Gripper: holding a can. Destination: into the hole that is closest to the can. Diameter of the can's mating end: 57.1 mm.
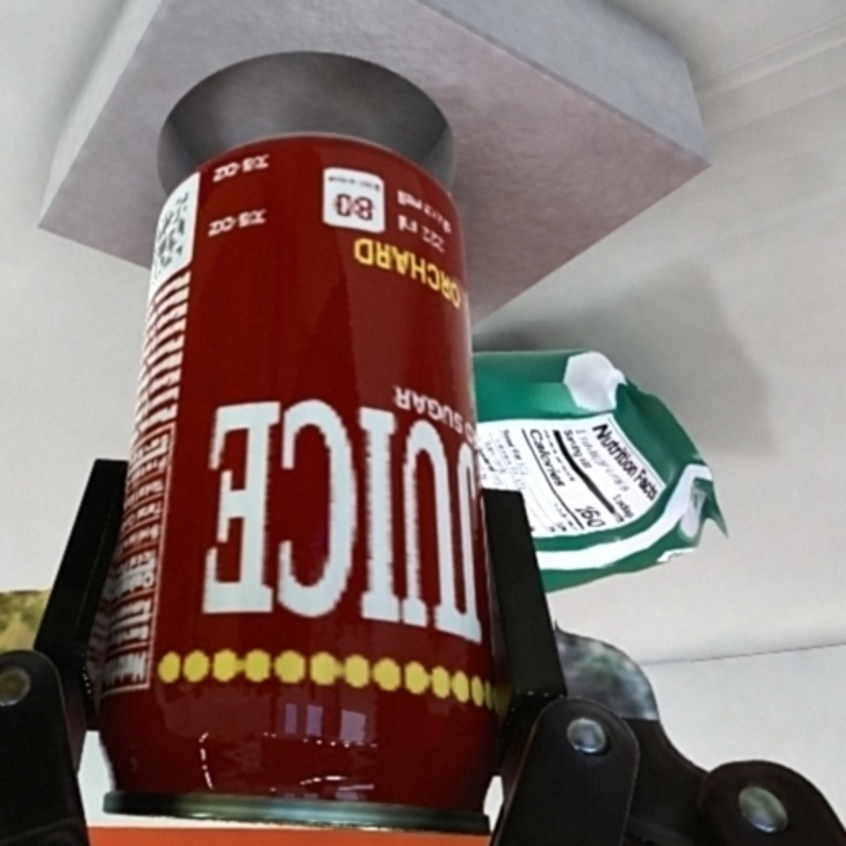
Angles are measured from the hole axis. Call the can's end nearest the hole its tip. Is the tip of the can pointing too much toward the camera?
Yes

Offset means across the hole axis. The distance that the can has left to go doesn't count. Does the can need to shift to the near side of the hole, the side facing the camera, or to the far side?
near

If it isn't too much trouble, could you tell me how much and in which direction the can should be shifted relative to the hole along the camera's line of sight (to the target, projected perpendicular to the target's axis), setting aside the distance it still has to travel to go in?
1.2 mm toward the camera

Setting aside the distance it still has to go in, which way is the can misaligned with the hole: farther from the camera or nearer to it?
Farther

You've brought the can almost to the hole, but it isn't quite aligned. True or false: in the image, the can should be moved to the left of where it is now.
True

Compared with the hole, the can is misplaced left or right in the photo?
Right
